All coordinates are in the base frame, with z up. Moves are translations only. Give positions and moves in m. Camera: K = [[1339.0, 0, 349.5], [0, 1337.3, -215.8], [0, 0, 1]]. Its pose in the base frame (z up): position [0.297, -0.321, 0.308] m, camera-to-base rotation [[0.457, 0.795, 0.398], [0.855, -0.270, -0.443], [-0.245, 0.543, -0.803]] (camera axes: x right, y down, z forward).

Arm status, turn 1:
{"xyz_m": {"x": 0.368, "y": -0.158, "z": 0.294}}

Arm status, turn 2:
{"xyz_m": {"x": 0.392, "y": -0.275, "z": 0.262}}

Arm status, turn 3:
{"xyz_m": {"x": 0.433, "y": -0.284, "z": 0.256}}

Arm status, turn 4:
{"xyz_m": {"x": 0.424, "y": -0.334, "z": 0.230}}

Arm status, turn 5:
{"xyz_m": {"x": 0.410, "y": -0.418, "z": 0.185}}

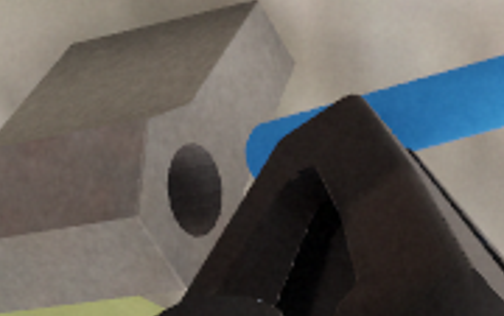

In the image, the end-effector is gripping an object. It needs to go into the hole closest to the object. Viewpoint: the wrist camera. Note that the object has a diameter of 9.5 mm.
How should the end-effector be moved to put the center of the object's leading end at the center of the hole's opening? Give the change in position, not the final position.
{"x": 0.002, "y": -0.013, "z": 0.002}

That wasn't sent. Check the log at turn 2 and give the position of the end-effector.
{"x": 0.392, "y": -0.275, "z": 0.262}
